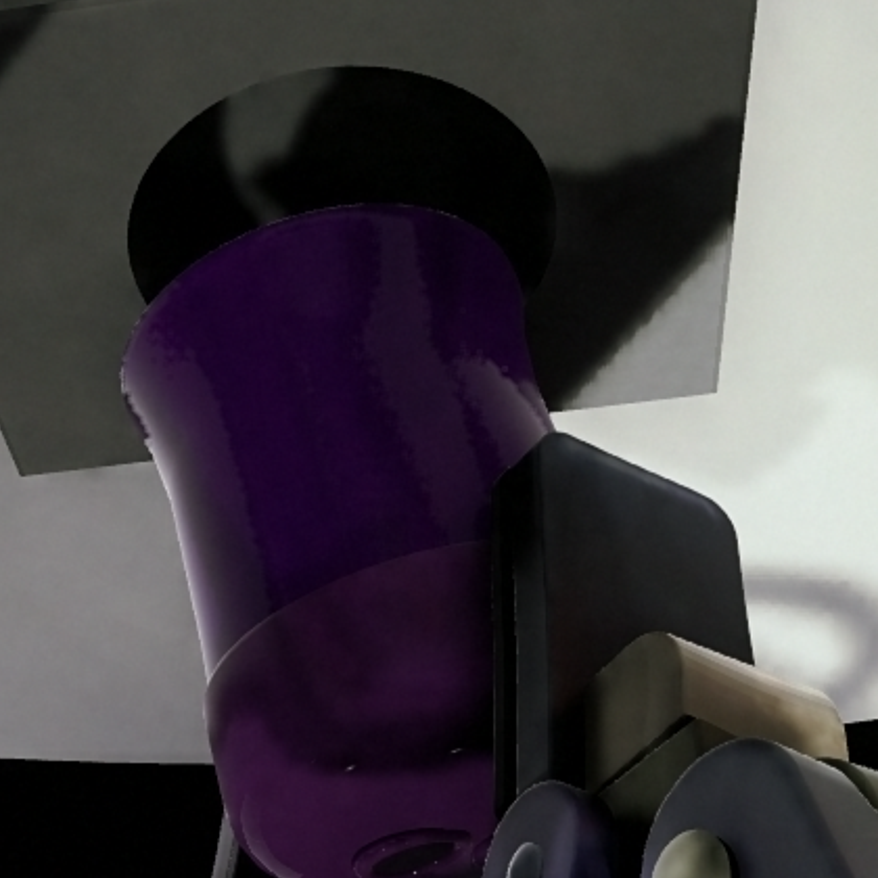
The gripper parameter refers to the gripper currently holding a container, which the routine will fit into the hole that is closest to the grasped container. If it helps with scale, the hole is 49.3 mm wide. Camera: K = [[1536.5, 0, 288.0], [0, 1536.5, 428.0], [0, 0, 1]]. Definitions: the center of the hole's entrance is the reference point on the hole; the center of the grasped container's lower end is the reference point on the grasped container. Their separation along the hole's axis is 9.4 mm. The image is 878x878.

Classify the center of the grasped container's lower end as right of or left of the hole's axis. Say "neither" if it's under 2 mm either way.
Left

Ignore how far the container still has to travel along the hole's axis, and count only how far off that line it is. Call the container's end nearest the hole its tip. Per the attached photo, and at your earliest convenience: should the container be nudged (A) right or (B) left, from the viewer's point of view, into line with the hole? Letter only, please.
A

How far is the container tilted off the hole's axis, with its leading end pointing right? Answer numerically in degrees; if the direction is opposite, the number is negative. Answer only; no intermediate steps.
-10.9

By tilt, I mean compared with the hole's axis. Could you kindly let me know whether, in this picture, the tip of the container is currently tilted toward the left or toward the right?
The tip is tilted toward the left.

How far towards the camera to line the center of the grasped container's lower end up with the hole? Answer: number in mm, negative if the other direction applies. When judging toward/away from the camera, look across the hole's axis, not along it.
6

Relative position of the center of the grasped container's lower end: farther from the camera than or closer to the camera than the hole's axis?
Farther

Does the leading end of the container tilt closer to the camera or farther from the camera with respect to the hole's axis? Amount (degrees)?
8.7 degrees closer

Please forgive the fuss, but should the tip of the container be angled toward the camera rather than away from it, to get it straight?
No
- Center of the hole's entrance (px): (342, 245)
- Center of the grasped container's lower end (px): (319, 339)
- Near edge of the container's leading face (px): (313, 204)
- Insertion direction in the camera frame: [-0.04, -0.75, 0.66]
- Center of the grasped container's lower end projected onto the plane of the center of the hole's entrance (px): (315, 283)
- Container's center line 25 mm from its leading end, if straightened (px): (332, 511)
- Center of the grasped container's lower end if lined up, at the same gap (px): (347, 302)
